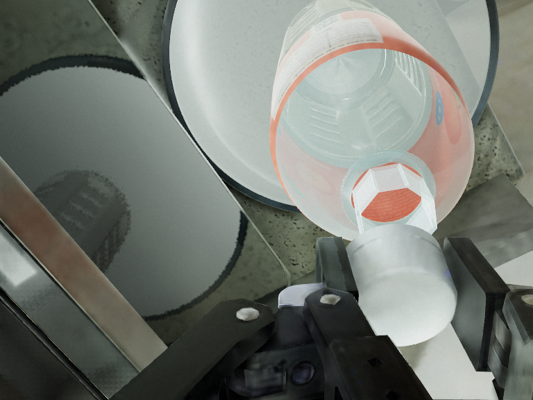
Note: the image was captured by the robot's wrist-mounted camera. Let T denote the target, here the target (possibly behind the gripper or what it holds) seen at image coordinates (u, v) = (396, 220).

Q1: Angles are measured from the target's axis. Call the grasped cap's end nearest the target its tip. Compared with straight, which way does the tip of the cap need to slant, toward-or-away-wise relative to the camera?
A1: Away from the camera
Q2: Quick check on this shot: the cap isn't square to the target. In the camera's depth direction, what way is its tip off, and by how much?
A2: Toward the camera, 10°
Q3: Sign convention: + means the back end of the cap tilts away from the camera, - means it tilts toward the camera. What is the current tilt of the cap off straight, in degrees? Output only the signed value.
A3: +10
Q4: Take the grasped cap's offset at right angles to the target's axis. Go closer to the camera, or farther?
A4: Closer.
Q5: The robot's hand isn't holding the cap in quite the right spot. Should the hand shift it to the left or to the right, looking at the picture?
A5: It should shift it to the right.
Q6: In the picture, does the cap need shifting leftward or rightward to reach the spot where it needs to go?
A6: It needs shifting rightward.
